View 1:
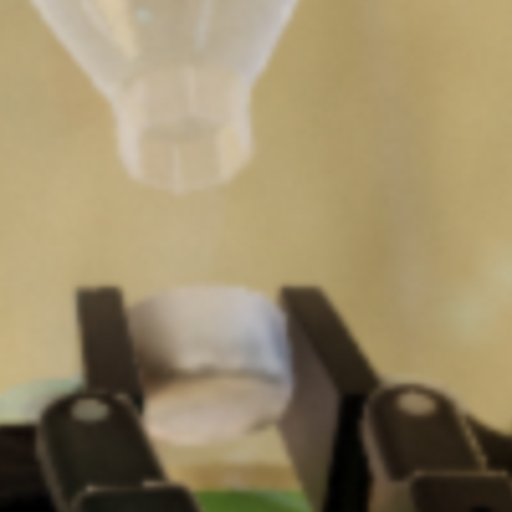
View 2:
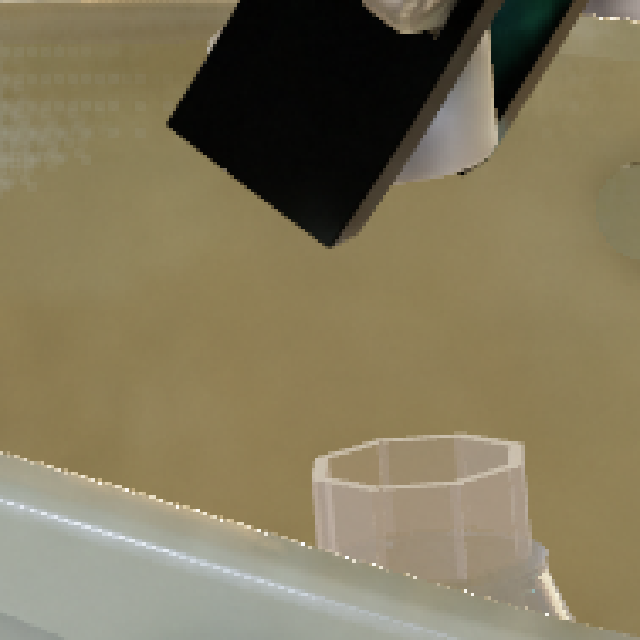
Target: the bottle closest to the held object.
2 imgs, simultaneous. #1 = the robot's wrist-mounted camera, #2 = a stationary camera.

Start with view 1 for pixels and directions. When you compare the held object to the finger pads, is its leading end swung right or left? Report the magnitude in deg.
0°
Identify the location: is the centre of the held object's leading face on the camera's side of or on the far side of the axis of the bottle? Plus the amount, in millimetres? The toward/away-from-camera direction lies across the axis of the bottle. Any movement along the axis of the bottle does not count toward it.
far side, 3.7 mm
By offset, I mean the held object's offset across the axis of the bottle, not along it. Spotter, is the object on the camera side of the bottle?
No
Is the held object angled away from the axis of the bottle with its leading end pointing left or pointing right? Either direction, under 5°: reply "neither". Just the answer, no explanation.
neither
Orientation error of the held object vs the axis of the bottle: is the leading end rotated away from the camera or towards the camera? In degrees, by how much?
away, 1°
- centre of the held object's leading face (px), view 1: (197, 328)
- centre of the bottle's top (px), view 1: (185, 153)
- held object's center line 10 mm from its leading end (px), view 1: (203, 385)
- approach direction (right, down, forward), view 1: [0.01, -0.85, 0.52]
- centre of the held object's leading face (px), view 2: (358, 161)
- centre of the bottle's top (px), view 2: (417, 461)
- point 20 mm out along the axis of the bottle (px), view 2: (402, 271)
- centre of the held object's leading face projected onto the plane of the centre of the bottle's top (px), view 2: (383, 461)
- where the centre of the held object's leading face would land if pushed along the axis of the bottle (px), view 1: (185, 166)
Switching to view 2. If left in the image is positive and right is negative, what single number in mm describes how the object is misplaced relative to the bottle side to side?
+3.5 mm
